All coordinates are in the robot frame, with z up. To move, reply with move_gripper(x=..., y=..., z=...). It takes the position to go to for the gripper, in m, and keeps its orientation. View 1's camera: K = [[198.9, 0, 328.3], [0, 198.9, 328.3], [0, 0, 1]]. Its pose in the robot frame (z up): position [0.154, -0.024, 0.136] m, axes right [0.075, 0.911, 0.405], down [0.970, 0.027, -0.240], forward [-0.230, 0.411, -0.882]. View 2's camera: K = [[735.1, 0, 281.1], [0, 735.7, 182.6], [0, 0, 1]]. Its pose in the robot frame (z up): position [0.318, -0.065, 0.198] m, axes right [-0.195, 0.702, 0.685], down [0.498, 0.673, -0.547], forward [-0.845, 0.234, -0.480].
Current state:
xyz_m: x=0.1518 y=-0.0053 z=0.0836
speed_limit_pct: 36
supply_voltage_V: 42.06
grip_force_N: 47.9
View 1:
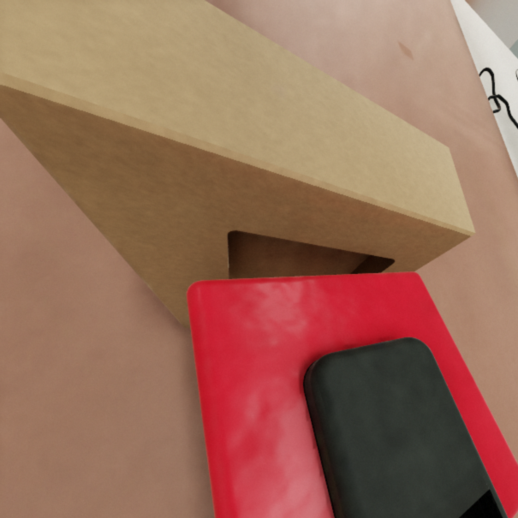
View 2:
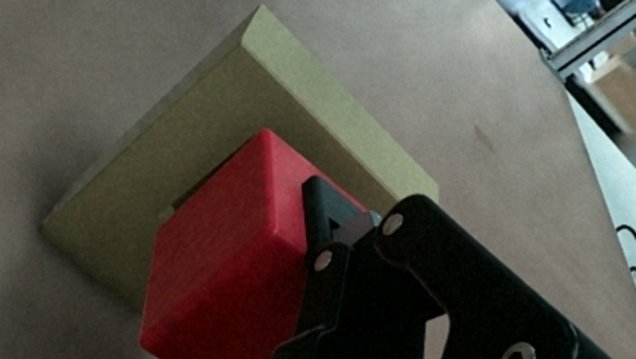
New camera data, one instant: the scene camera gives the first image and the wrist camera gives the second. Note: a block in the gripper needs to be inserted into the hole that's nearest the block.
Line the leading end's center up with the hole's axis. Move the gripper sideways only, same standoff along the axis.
move_gripper(x=0.1515, y=0.0007, z=0.0686)

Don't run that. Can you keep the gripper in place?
move_gripper(x=0.1518, y=-0.0053, z=0.0836)
